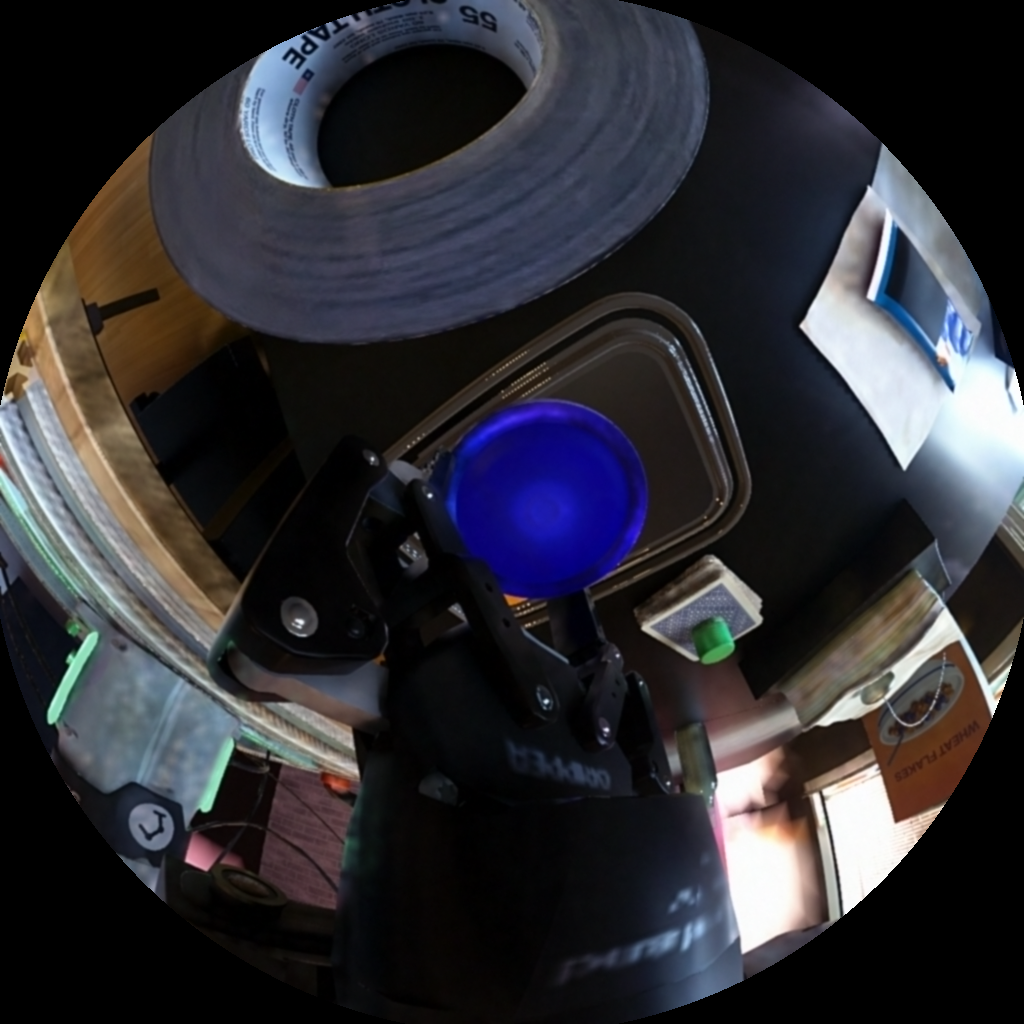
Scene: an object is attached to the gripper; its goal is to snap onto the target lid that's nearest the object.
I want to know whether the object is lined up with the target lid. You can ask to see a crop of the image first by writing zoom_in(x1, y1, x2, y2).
zoom_in(290, 150, 910, 770)
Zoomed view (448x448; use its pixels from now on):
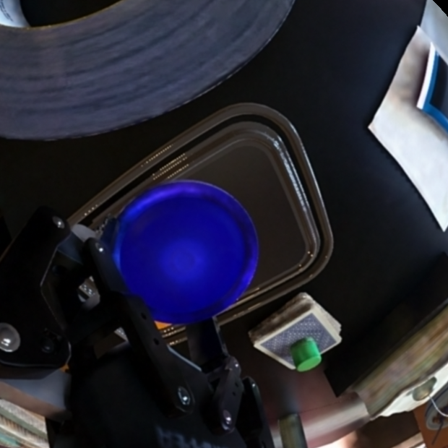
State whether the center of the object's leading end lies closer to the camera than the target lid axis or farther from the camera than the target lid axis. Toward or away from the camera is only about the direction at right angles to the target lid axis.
closer
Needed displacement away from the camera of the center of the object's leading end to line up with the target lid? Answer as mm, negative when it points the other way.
12.7
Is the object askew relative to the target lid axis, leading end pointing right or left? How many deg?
6° left
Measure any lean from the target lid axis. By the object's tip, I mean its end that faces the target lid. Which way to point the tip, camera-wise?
Toward the camera.
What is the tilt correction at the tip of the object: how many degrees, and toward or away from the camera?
13° toward the camera
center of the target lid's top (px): (192, 260)
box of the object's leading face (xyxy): [105, 180, 254, 318]
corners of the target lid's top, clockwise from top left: (55, 262), (260, 125), (315, 258), (149, 339)
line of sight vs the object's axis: 25°
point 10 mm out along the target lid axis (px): (193, 270)
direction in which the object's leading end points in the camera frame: [-0.06, -0.42, 0.91]
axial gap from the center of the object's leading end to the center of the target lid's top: 11.7 mm
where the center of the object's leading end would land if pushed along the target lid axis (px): (181, 245)
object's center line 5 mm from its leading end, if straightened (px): (183, 262)
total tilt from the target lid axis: 14°
